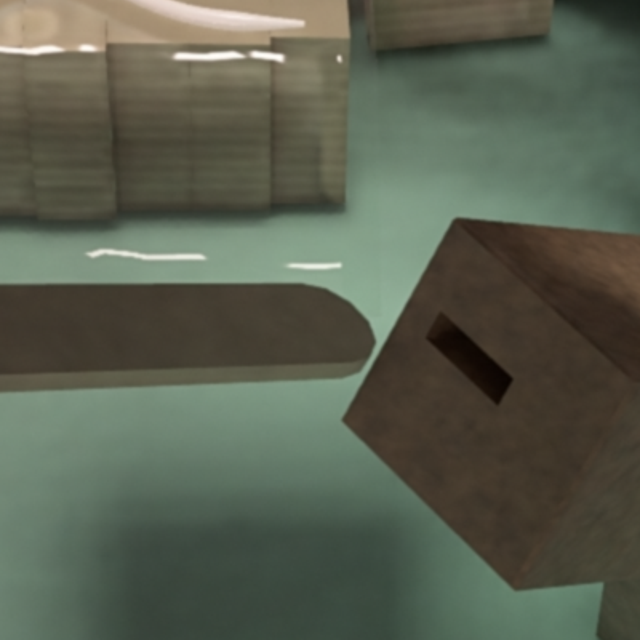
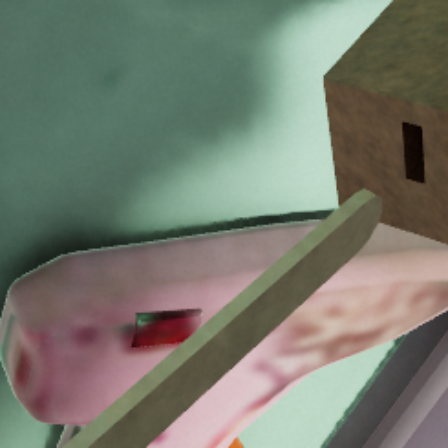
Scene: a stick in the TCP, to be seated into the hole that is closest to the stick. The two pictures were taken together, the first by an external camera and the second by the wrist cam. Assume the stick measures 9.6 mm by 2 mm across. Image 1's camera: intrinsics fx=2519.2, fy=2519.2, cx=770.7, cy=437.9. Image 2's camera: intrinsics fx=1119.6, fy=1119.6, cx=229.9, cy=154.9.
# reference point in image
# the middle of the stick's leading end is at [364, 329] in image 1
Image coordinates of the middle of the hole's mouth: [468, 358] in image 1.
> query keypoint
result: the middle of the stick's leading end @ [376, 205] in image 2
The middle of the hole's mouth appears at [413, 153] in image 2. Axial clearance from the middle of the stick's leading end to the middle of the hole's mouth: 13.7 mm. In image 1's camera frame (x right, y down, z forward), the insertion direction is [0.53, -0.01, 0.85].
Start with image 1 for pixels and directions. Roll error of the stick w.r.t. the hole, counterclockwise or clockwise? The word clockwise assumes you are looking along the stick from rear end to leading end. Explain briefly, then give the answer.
Across its leading end, its midline runs from [346, 303] to [381, 356]
Matched to the hole, that would run from [343, 308] to [384, 351]
So it's rolled about 10° clockwise
Answer: Clockwise

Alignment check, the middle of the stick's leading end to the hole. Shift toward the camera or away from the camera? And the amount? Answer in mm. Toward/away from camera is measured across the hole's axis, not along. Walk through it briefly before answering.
Image 1: leading end at [364, 329], hole at [468, 358]
Image 2: leading end at [376, 205], hole at [413, 153]
Let g be the gap along the axis, d the offset away from image 1's camera, and s the offset downward in image 1
s ≈ -2.3 mm
In image 1 it looks 9.2 mm out along the axis: 0.63 g + 0.78 d + 0.01 s = 9.2
In image 2 it looks 8.6 mm out along the axis: 0.74 g - 0.29 d + 0.61 s = 8.6
Solving: g = 13.8 mm, d = 0.7 mm
Answer: 0.7 mm toward

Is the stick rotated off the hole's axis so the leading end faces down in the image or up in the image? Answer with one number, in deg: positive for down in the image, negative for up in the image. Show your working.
Leading end at [364, 329]
30 mm back along its center line: [71, 336]
If it were straight, that would be at [105, 320]
The difference has a component of 16.9 px down in the image
At about 12.78 px/mm, that's 16.9 / 12.78 = 1.3 mm
Its rear end leans asin(1.3 / 30) = 2° that way, so its leading end points up in the image
Answer: -2

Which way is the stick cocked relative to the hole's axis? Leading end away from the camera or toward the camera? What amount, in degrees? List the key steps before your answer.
Leading end at [364, 329]
30 mm back along its center line: [71, 336]
If it were straight, that would be at [105, 320]
The difference has a component of 36.8 px away from the camera
At about 8.94 px/mm, that's 36.8 / 8.94 = 4.1 mm
Its rear end leans asin(4.1 / 30) = 8° that way, so its leading end points toward the camera
Answer: 8 degrees toward

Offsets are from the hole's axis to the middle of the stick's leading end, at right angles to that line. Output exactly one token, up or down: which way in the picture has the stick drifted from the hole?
up

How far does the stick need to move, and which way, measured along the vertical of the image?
2.3 mm toward the bottom
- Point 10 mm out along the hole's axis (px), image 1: [397, 356]
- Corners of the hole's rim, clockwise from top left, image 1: [440, 310], [513, 378], [497, 406], [425, 337]
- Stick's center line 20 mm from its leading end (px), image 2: [283, 288]
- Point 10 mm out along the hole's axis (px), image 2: [380, 195]
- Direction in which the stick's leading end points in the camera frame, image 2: [0.65, -0.49, 0.58]
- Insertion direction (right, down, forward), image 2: [0.55, -0.59, 0.59]
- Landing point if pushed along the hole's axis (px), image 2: [422, 145]
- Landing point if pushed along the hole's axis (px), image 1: [463, 333]

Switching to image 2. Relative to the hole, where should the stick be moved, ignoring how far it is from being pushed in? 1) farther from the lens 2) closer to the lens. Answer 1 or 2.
1

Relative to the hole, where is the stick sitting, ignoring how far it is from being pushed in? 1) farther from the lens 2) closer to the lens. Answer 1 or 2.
2
